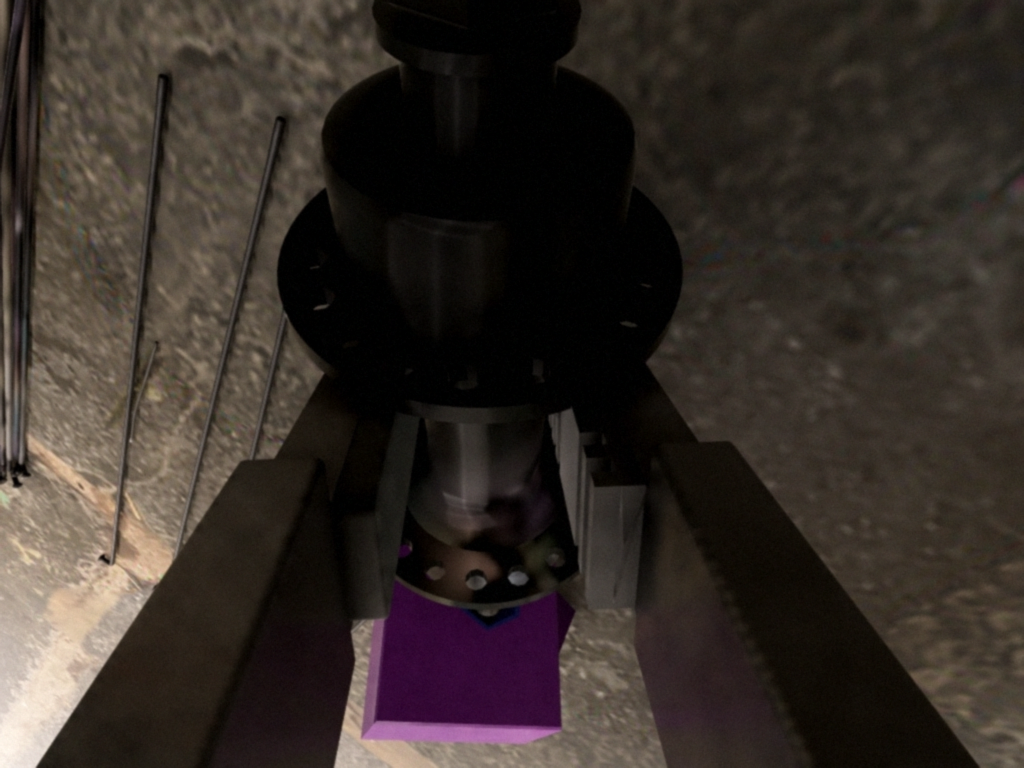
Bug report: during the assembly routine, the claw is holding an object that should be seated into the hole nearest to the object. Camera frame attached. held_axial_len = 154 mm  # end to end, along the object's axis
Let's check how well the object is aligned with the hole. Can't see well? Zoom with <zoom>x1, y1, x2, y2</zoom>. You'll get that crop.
<zoom>390, 470, 650, 730</zoom>
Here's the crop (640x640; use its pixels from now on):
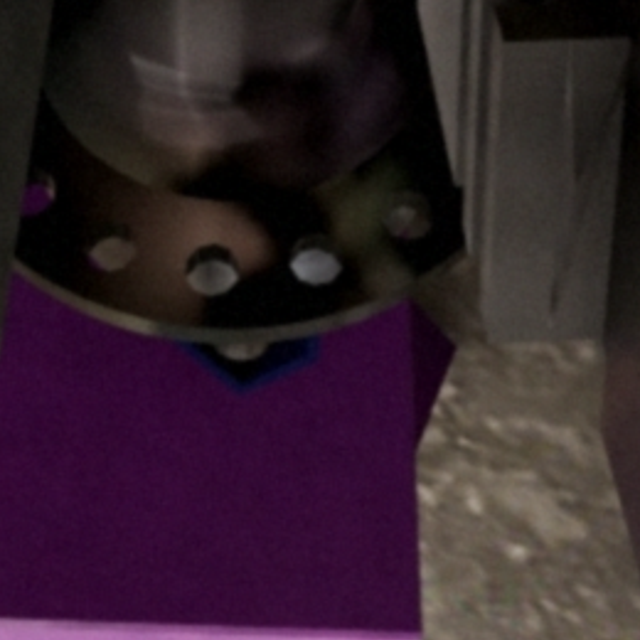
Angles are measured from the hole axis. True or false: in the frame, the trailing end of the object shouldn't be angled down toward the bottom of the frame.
False
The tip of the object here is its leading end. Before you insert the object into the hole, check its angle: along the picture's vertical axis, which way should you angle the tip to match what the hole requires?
Up
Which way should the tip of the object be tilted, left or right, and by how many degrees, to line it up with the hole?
Left, 15 degrees
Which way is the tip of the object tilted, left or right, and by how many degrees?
Right, 15 degrees
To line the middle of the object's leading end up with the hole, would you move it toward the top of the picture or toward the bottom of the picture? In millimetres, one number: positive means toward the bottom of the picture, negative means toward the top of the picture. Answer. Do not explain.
-4.4
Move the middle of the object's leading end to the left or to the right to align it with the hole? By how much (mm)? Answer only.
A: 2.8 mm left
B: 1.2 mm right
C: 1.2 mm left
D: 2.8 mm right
D
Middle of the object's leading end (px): (242, 322)
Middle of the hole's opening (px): (247, 304)
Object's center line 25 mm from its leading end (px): (240, 205)
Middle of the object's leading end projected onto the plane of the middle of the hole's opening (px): (218, 348)
